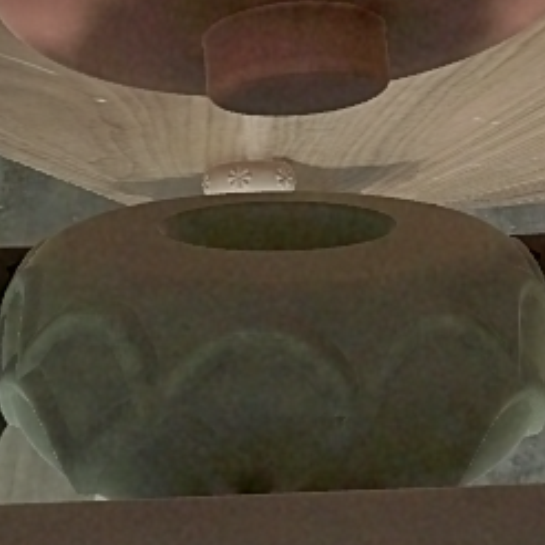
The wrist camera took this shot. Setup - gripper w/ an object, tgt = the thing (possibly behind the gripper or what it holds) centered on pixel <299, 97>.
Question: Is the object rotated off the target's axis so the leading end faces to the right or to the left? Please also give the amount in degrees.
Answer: Right, 3.7°
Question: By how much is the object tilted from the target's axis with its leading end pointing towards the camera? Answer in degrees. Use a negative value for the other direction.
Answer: 13.2
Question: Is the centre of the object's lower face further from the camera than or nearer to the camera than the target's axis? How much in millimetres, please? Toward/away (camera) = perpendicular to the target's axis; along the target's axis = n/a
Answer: Further, 7 mm
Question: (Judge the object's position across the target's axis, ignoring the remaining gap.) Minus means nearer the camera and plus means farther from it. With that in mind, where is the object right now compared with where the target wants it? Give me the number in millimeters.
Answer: +7 mm
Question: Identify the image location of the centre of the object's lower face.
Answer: (277, 220)
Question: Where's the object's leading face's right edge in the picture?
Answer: (504, 218)
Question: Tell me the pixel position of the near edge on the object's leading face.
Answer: (266, 298)
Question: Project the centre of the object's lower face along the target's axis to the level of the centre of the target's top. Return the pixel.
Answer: (271, 111)
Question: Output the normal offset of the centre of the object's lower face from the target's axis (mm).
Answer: 8 mm
